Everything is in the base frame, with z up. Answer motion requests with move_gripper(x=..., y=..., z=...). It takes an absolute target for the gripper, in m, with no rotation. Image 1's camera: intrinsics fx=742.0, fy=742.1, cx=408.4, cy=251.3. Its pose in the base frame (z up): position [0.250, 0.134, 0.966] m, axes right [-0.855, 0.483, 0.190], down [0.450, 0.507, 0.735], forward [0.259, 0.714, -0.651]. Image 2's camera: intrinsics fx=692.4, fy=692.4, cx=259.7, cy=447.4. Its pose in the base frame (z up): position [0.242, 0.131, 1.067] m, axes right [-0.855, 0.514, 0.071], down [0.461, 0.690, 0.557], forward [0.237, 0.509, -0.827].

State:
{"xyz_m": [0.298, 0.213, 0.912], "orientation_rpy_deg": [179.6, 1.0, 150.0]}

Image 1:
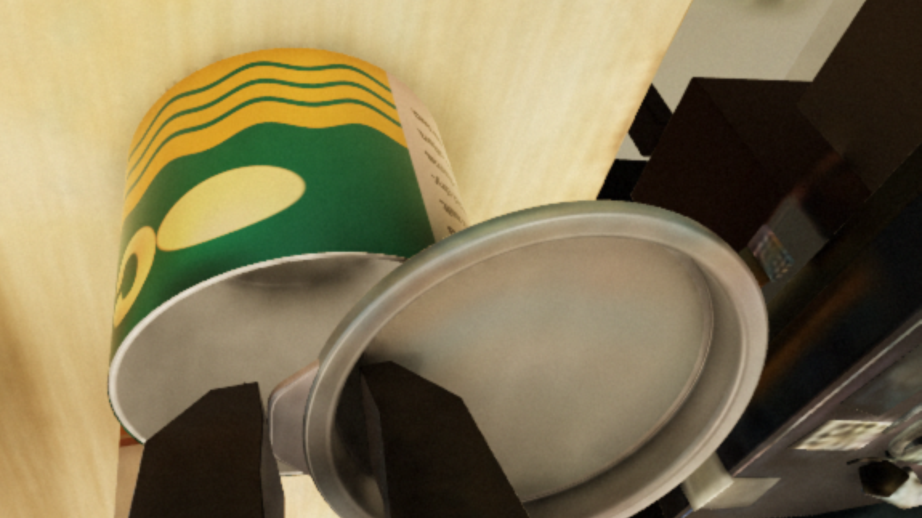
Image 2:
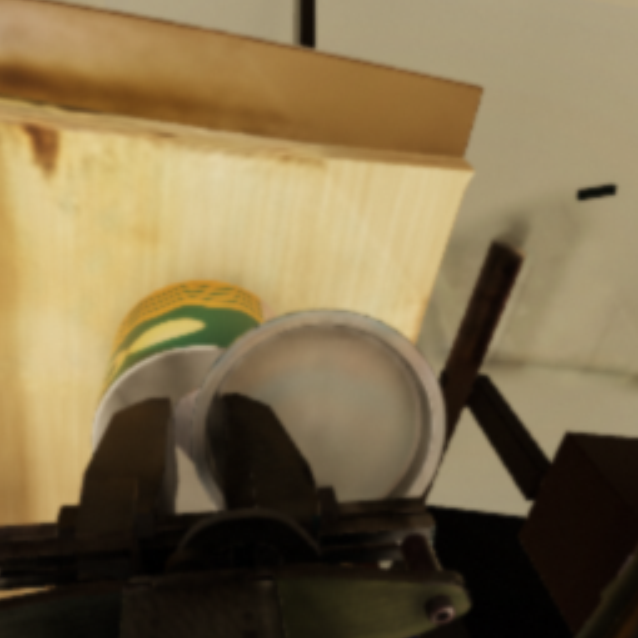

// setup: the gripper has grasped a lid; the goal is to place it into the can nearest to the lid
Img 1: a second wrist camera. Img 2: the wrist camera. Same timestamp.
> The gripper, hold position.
move_gripper(x=0.298, y=0.213, z=0.912)
